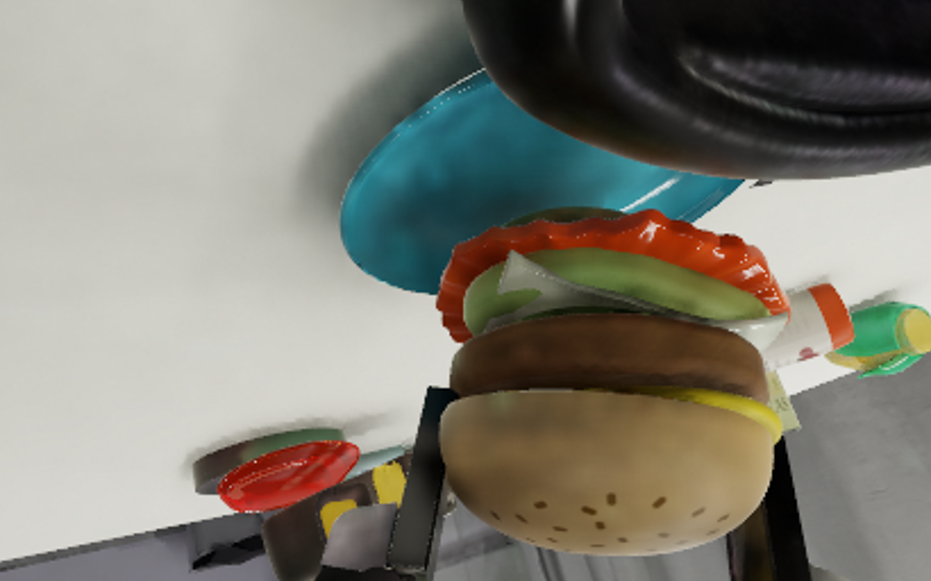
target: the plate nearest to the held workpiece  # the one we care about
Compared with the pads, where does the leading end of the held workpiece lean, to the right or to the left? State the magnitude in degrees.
left, 3 degrees
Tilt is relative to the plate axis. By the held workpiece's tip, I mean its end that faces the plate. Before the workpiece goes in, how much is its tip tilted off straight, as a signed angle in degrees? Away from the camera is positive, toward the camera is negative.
+10°
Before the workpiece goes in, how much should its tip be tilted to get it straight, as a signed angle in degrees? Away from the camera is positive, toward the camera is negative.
-10°
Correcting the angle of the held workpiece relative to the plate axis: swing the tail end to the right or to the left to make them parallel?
right
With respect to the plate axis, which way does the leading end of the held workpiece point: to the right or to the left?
right
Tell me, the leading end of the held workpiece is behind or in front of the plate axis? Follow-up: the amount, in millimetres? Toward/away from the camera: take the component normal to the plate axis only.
behind, 13.3 mm
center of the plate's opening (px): (567, 202)
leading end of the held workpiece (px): (581, 255)
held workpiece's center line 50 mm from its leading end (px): (574, 467)
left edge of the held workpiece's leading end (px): (489, 261)
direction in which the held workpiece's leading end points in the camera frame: [0.07, -0.90, 0.43]
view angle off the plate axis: 63 degrees
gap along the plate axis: 7.9 mm
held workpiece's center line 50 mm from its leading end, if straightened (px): (653, 461)
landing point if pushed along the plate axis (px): (571, 226)
